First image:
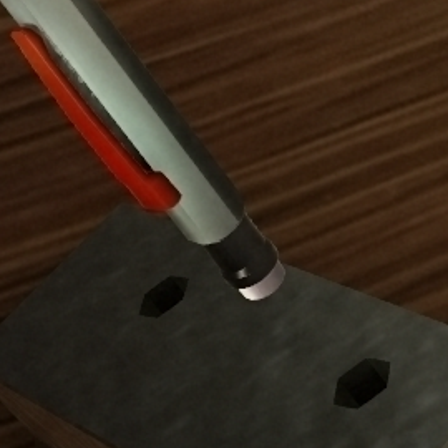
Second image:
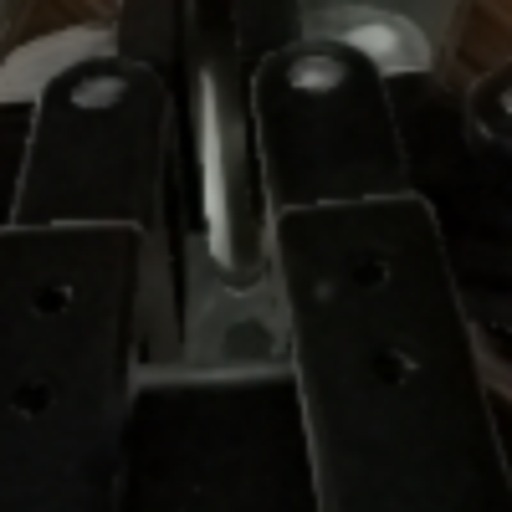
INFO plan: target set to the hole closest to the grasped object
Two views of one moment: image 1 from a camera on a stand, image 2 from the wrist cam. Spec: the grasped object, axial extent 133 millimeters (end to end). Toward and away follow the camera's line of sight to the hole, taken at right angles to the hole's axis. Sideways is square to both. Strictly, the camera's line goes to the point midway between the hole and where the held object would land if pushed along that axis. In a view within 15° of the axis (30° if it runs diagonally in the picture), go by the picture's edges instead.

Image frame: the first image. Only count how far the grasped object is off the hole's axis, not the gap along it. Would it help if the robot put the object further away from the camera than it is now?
No
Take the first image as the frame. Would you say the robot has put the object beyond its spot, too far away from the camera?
Yes
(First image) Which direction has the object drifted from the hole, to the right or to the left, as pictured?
It has drifted to the left.
